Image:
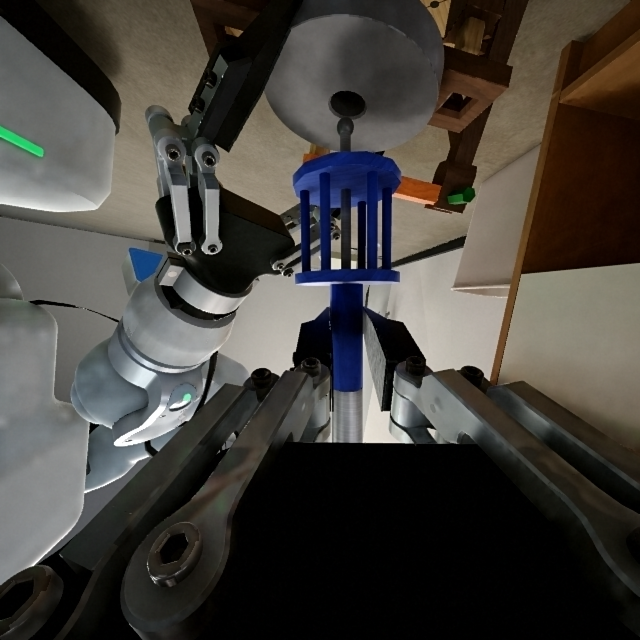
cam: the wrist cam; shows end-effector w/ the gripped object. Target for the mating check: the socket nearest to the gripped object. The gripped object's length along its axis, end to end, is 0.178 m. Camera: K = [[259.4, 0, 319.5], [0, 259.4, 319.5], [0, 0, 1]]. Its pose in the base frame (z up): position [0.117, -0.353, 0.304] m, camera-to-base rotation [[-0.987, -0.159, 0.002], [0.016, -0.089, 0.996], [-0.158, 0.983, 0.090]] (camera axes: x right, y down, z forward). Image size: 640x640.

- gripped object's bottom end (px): (345, 118)
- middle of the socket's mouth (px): (347, 106)
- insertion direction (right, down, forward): [0.16, -0.98, -0.09]
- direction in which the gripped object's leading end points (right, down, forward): [-0.02, -1.00, -0.10]
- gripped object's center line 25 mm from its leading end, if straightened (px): (336, 174)
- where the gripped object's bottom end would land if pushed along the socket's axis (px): (348, 99)

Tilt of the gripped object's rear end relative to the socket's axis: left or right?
right

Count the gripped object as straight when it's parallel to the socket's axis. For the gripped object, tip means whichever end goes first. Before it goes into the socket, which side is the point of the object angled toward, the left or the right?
It's angled toward the left.

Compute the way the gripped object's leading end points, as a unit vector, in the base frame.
[0.17, -0.01, -0.98]

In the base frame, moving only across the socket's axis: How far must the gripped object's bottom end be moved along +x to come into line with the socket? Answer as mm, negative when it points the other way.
0.0

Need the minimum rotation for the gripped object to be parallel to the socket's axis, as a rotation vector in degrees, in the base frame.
[1, 10, 0]

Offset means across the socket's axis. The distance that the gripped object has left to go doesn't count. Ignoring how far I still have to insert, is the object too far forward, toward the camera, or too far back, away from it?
It's too far forward.

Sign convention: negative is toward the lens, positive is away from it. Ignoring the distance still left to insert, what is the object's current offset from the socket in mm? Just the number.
-4.2

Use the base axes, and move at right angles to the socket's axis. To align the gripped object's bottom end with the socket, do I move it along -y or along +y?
+y
